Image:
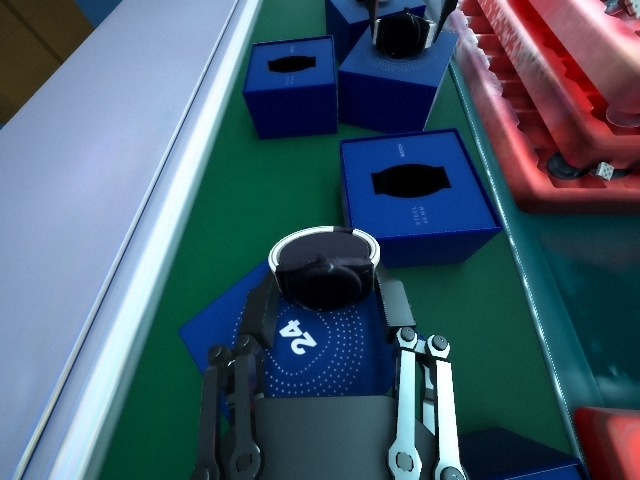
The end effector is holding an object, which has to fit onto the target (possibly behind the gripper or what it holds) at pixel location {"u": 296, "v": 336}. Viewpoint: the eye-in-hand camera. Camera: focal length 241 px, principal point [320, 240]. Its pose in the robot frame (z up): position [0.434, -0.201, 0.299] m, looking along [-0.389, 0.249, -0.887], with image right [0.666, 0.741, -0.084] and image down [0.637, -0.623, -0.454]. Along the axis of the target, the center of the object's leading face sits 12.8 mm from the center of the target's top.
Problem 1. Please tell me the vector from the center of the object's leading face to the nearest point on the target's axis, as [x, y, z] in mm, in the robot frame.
[-3.5, -27.7, 0.0]
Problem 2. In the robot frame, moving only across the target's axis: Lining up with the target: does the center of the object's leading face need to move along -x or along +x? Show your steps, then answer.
Move right ≈ -22.9 mm, along [0.67, 0.74, 0.00]
Move down in the image ≈ 16.0 mm, along [0.74, -0.67, 0.00]
x: -22.9 × 0.67 + 16.0 × 0.74 = -3.5 mm
So: -x
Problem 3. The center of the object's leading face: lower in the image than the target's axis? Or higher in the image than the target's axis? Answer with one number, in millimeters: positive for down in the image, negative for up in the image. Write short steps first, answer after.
Leading end at [328, 308], target at [296, 336]
Gap along the axis ≈ 12.8 mm
Pushed straight on, it lands at [329, 312]
Its miss has a component of 23.8 px up in the image
Scale that way ≈ 1.49 px/mm
Offset = 23.8 / 1.49 = 16.0 mm
So: -16.0
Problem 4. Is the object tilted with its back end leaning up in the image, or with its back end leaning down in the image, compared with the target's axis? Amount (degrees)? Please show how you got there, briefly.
Leading end at [328, 308]
30 mm back along its center line: [323, 278]
If it were straight, that would be at [325, 297]
The difference has a component of 21.1 px up in the image
At about 1.71 px/mm, that's 21.1 / 1.71 = 12.3 mm
Its back end leans asin(12.3 / 30) = 24° that way, so its leading end points down in the image
So: Up, 24°
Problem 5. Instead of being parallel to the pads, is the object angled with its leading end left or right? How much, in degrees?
0°
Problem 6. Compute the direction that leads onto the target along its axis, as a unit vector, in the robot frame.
[0.00, 0.00, -1.00]
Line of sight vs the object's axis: 36°
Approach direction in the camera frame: [0.08, 0.45, 0.89]
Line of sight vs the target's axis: 11°
